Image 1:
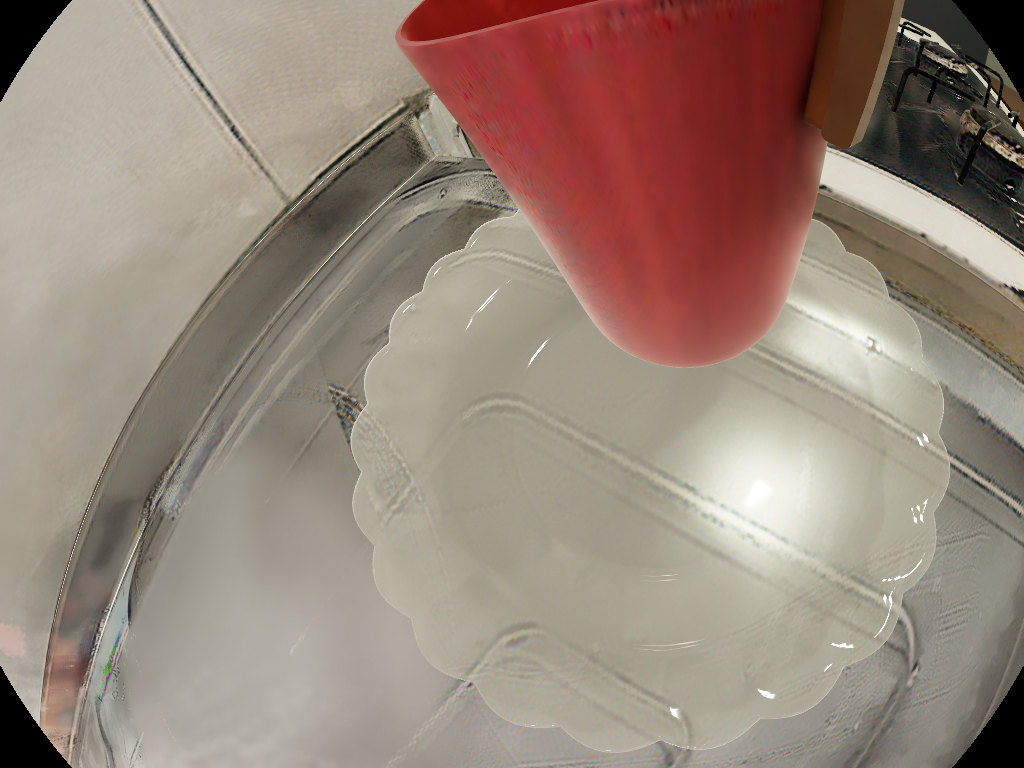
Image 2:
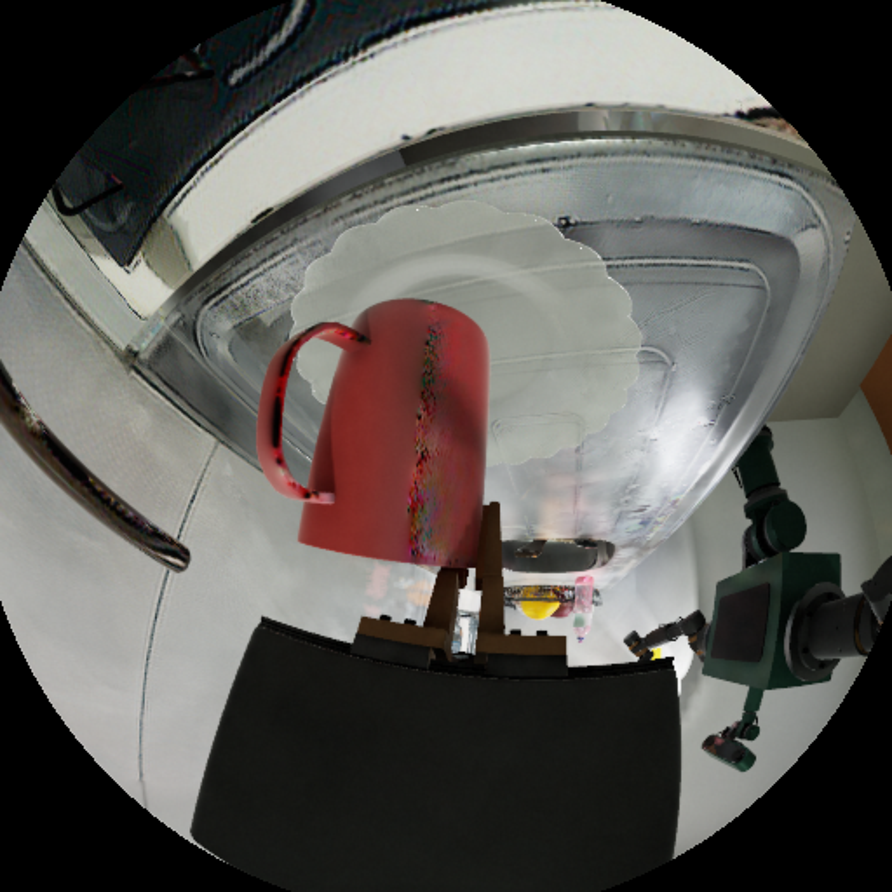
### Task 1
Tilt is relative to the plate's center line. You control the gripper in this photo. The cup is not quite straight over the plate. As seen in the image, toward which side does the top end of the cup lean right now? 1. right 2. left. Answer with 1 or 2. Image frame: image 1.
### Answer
2

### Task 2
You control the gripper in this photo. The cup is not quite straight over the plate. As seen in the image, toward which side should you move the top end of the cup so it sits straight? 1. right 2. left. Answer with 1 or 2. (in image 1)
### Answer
1

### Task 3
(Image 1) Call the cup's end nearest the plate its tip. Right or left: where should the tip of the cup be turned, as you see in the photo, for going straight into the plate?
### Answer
left

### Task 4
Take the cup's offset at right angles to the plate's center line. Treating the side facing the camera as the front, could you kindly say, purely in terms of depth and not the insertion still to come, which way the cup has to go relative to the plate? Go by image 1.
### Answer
Toward the front

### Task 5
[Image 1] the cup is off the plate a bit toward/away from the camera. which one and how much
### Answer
away, 40.6 mm

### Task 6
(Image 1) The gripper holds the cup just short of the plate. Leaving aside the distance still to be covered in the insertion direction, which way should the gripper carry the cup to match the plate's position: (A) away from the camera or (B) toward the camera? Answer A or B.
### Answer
B

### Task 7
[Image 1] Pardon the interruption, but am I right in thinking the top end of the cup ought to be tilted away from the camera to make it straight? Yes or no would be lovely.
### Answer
Yes

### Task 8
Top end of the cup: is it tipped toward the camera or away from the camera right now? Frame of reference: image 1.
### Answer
toward

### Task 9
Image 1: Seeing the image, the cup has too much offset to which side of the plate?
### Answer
The right
